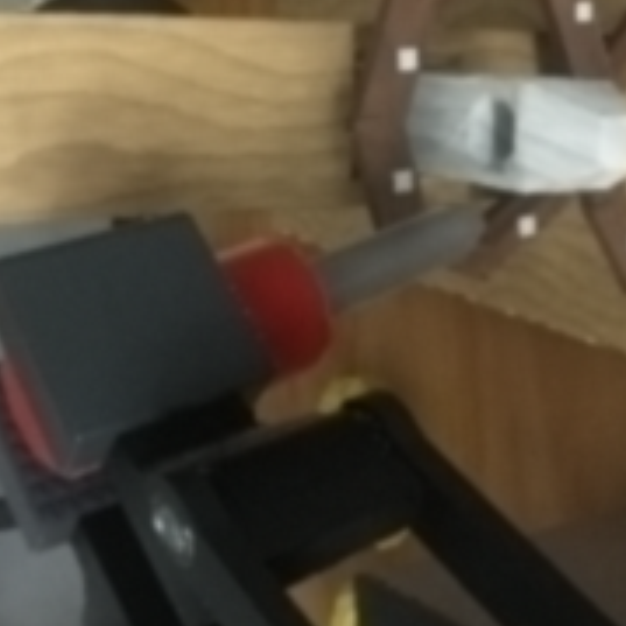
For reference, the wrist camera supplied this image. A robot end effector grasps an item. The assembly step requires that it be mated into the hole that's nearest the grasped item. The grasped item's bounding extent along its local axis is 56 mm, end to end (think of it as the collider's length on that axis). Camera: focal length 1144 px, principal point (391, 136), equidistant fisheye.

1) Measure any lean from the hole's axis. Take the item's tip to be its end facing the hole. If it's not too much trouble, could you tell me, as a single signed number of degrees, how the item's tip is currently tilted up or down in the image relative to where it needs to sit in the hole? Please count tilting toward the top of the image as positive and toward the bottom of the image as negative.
+14°
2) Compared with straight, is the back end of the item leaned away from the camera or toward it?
Toward the camera
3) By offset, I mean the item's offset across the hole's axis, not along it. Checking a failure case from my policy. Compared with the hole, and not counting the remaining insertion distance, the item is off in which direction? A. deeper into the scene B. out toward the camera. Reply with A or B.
B
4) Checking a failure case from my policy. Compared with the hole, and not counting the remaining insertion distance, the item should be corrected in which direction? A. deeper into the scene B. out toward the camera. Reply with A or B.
A
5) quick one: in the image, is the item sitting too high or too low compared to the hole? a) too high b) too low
b
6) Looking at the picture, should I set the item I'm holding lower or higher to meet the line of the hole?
higher
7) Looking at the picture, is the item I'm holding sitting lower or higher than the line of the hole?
lower
